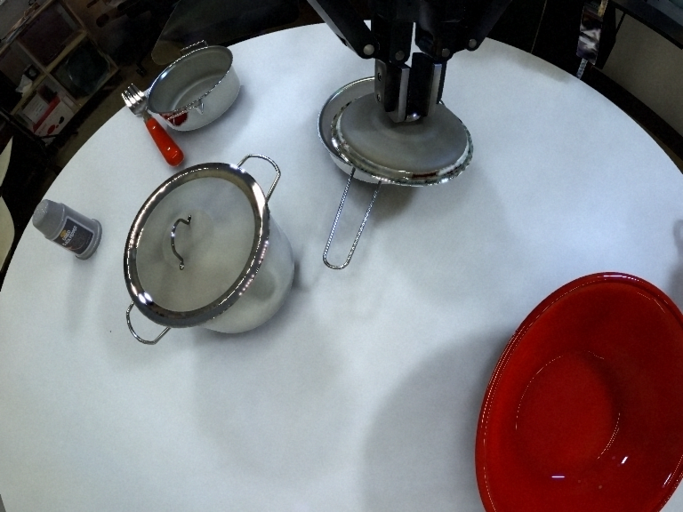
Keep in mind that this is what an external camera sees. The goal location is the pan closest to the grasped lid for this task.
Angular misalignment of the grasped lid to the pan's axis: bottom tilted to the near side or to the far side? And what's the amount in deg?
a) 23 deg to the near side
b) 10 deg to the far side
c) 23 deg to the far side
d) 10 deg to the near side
d

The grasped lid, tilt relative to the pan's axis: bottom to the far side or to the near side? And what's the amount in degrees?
near side, 10 deg
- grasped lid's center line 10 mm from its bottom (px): (405, 120)

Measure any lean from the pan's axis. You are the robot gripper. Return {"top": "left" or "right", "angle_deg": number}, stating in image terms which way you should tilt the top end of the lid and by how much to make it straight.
{"top": "left", "angle_deg": 8}

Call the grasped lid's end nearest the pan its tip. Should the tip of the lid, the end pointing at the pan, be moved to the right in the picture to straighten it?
Yes

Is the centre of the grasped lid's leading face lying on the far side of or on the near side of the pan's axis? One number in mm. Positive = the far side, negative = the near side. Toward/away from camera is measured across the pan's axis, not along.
-26.5
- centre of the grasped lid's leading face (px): (403, 132)
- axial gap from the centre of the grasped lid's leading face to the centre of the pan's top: 13.2 mm
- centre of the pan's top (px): (382, 117)
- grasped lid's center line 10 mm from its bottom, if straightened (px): (403, 122)
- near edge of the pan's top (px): (383, 171)
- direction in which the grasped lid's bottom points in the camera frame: [-0.01, 0.48, 0.88]
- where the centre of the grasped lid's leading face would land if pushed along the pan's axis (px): (403, 144)
